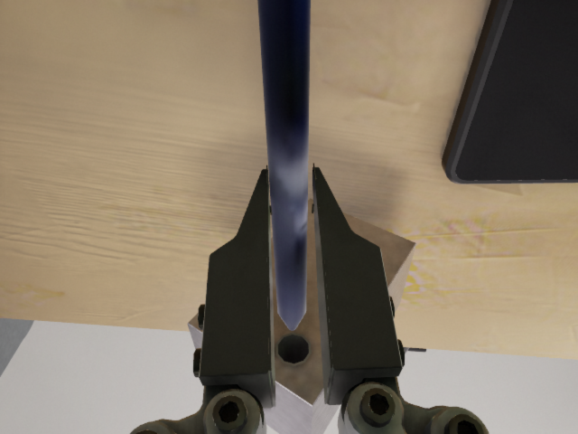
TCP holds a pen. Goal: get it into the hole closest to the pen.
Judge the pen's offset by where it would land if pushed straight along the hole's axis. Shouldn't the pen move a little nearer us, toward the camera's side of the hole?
Yes
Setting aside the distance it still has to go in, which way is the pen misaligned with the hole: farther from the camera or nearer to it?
Farther
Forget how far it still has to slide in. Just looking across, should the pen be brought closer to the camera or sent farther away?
closer
